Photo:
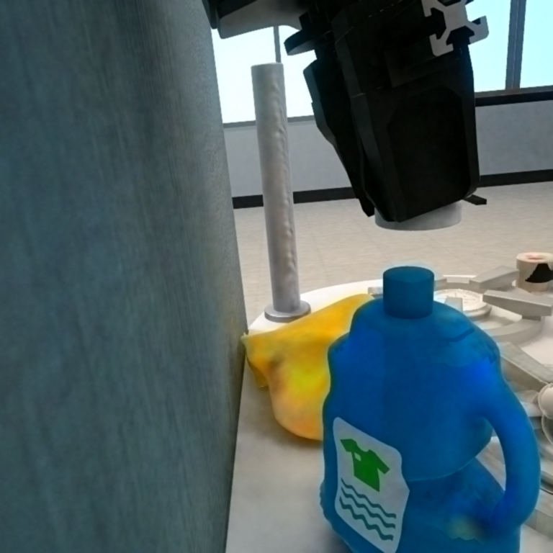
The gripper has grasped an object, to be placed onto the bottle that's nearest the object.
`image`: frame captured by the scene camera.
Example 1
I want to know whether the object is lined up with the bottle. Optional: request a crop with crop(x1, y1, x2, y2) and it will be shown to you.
crop(370, 190, 510, 330)
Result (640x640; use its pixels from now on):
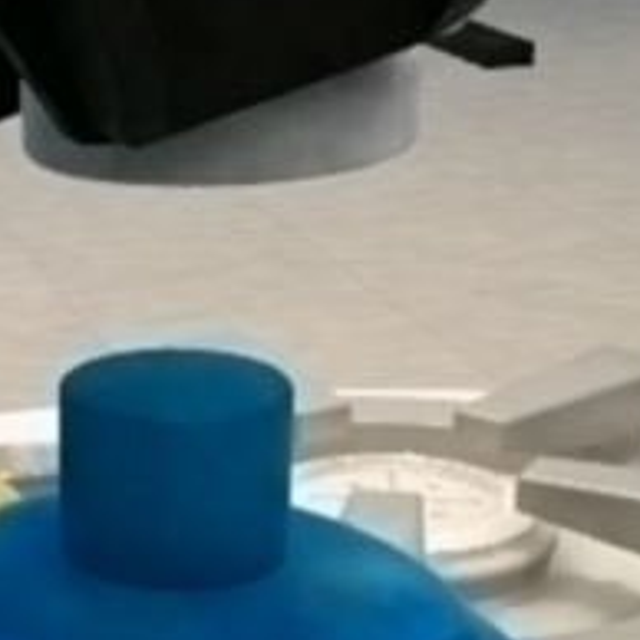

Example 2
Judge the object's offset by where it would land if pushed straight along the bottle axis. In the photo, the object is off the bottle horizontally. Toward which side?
The right side

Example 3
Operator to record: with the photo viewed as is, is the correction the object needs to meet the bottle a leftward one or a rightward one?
Leftward

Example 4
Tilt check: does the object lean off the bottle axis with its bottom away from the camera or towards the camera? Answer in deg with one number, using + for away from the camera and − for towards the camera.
0

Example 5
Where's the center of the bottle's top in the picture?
(174, 380)

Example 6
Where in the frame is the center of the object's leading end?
(216, 144)

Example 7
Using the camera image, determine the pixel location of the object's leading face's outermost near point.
(218, 189)

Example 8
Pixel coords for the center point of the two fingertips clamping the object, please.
(186, 92)

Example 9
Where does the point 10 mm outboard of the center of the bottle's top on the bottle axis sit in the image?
(175, 237)

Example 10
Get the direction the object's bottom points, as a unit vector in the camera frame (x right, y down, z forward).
[0.10, 0.95, 0.31]

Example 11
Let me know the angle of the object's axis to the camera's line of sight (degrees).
77°

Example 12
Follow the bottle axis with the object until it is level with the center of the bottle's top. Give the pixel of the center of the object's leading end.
(214, 376)

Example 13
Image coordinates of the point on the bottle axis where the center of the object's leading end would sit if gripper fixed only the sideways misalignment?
(175, 148)
